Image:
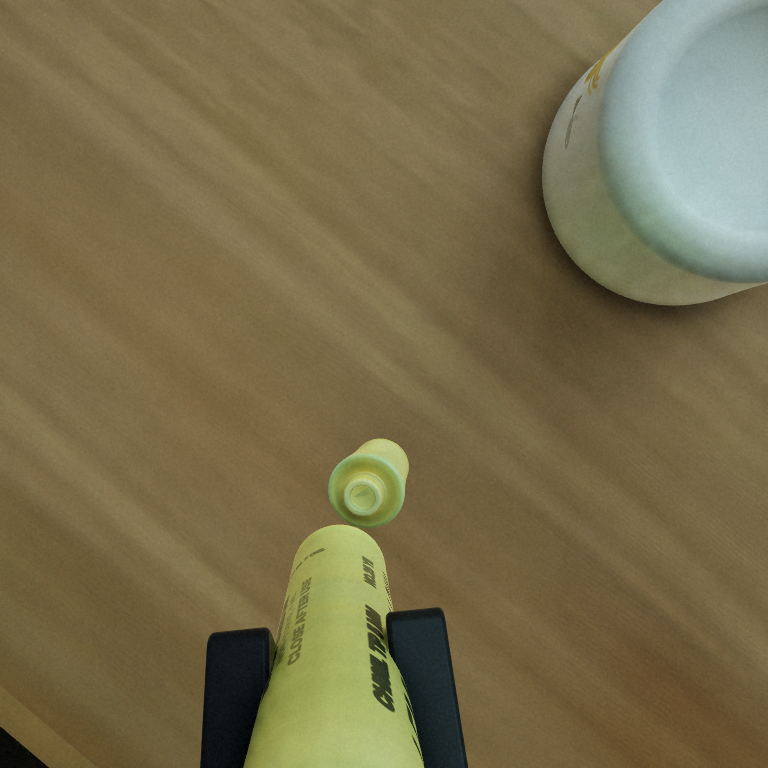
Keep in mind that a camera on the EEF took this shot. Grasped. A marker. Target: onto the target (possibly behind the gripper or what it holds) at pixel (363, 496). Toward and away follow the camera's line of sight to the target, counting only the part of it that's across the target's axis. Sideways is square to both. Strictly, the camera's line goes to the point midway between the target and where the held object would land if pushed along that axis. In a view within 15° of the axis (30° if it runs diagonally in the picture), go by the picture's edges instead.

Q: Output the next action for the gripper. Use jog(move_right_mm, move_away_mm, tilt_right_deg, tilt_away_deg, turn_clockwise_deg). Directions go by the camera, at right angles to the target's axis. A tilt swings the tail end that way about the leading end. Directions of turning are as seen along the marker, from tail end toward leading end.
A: jog(-3.1, -5.6, -6, 13, 0)
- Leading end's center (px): [339, 569]
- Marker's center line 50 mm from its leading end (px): [337, 664]
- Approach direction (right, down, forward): [0.14, -0.15, 0.98]
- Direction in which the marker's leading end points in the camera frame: [-0.05, 0.00, 1.00]
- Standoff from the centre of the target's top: 28 mm
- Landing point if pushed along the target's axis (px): [363, 522]
